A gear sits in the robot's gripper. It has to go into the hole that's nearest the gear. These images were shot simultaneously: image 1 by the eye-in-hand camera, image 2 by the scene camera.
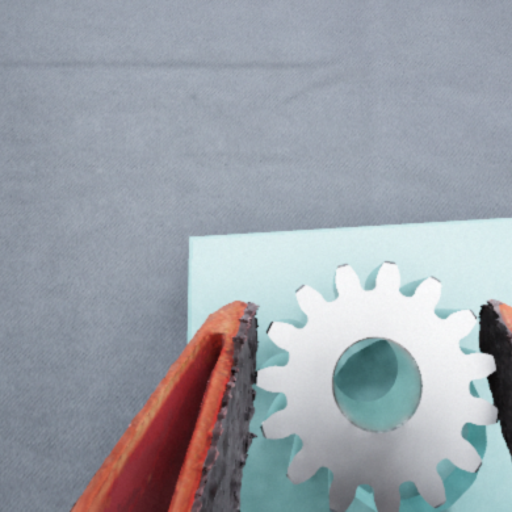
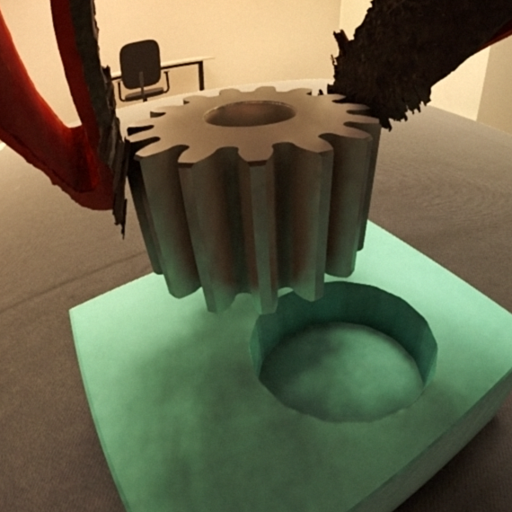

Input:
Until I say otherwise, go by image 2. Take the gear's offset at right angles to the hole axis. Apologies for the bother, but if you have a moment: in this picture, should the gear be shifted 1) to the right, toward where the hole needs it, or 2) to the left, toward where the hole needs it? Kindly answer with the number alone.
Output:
1
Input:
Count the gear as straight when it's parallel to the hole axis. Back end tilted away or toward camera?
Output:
toward
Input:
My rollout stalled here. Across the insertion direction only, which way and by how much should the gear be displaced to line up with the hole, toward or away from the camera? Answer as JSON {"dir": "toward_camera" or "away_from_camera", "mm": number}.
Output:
{"dir": "toward_camera", "mm": 6.7}
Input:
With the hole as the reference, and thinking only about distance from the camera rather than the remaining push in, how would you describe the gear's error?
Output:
Further from the camera than the target
